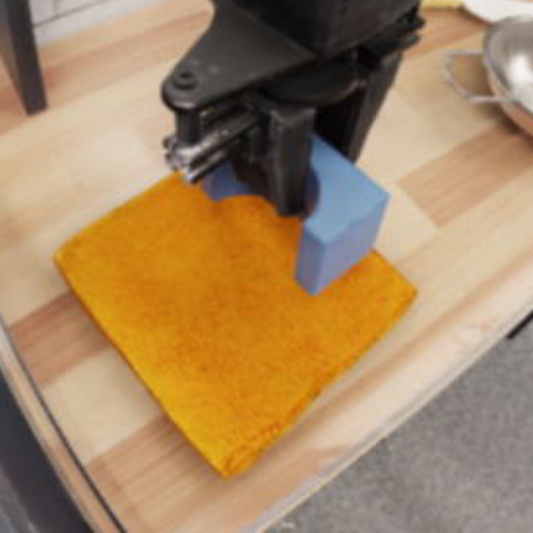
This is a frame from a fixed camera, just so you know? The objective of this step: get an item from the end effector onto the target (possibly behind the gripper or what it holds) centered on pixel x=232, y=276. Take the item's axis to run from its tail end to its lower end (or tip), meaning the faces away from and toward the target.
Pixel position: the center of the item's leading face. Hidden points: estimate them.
[284, 219]

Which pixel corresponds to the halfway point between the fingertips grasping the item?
[298, 181]

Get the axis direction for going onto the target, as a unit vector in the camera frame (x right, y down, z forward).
[-0.26, 0.55, 0.80]

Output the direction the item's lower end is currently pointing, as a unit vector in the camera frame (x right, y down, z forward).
[-0.22, 0.61, 0.76]

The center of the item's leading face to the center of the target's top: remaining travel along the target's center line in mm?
22.6 mm

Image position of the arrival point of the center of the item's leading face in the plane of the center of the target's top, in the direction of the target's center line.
[278, 252]

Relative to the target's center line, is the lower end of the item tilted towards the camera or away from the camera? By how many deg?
4° towards

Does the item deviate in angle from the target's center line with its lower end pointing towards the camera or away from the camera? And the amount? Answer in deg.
4° towards

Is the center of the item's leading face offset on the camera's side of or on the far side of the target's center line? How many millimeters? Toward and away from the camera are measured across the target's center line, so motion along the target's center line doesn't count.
12.0 mm to the far side

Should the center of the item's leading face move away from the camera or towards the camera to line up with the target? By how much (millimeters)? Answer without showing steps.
12.0 mm towards

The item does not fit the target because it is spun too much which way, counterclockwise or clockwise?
clockwise

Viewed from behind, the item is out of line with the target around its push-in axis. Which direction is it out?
Clockwise
